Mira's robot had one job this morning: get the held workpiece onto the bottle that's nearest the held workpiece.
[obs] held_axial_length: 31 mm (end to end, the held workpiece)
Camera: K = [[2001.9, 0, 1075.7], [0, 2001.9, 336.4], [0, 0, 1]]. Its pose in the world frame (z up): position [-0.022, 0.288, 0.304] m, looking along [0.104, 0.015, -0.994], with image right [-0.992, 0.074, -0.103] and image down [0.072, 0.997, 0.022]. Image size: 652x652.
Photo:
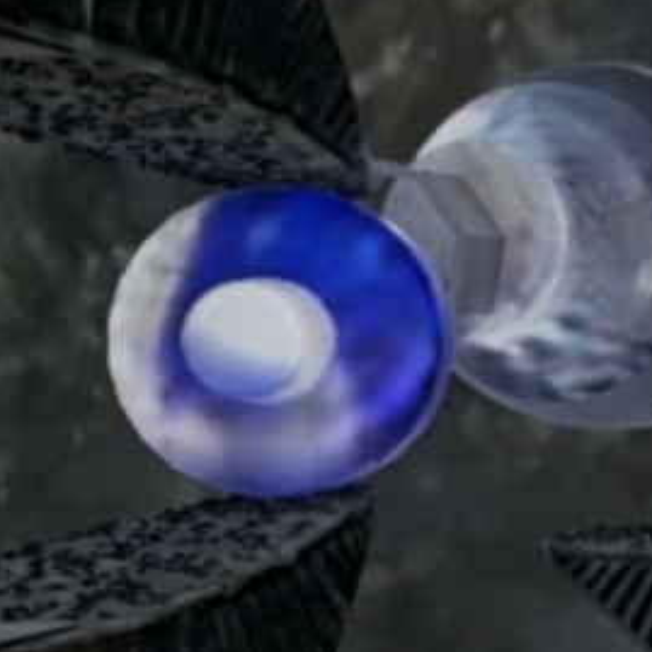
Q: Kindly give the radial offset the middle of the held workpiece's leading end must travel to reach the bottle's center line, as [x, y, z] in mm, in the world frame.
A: [7.5, -9.6, 0.0]
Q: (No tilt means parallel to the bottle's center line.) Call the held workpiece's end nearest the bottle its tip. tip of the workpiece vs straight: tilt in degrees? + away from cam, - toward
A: +18°
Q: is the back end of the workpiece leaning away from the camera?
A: no
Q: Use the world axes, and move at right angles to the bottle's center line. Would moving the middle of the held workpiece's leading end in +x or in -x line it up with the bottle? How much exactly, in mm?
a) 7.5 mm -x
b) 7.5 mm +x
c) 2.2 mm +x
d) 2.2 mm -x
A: b
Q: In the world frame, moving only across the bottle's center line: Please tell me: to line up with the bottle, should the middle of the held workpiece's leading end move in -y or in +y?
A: -y
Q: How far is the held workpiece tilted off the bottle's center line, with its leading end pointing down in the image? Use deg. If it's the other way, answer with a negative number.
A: 2
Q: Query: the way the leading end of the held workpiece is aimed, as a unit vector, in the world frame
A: [0.31, 0.01, -0.95]
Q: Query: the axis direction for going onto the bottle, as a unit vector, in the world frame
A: [0.00, 0.00, -1.00]
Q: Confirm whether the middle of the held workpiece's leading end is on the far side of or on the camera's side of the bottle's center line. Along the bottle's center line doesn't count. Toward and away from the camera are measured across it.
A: camera's side
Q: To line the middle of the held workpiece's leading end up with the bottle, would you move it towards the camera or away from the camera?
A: away
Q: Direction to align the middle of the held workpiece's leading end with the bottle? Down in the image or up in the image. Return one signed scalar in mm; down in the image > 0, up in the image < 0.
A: -9.1
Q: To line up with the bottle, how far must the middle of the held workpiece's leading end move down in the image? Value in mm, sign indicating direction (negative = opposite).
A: -9.1
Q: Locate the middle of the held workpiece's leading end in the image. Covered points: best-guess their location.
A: (301, 342)
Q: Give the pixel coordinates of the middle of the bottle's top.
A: (369, 258)
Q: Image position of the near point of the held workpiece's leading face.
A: (455, 342)
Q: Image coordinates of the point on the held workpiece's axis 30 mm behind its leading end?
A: (244, 339)
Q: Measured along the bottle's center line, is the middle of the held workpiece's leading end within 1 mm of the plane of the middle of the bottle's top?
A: no
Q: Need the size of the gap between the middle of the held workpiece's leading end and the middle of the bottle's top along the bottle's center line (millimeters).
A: 32.7 mm
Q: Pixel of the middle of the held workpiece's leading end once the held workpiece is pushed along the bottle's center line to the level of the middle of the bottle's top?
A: (436, 335)
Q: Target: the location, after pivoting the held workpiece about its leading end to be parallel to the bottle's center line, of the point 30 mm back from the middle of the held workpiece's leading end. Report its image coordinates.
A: (132, 350)
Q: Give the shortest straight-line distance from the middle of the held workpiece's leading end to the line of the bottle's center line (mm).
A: 12.2 mm
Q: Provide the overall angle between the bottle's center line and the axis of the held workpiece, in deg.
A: 18 degrees
